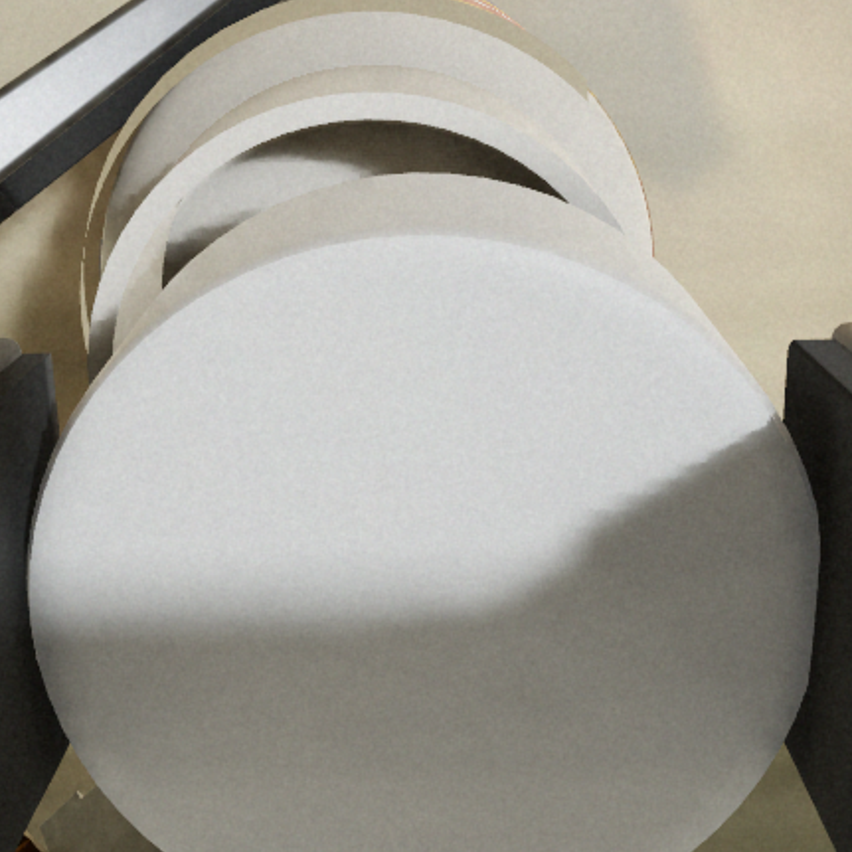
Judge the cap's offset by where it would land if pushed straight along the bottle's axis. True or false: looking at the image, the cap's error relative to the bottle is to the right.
True
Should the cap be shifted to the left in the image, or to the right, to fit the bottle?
It should be shifted to the left.
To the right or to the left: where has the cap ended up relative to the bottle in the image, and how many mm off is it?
To the right, 4.0 mm
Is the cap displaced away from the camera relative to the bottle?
Yes
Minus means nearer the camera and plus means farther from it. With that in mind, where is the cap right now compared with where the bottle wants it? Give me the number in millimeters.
+8.0 mm
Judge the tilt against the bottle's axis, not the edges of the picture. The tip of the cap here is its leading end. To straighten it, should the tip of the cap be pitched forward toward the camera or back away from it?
The tip should be pitched forward toward the camera.
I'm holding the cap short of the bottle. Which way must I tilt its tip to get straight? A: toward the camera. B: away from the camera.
A
